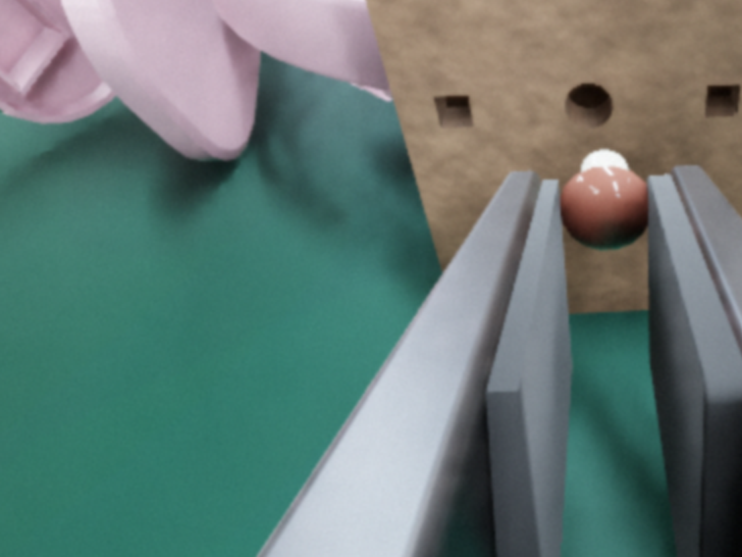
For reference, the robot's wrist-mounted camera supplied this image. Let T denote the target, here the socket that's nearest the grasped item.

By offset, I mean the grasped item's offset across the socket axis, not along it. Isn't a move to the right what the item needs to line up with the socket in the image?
No
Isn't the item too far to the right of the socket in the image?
Yes
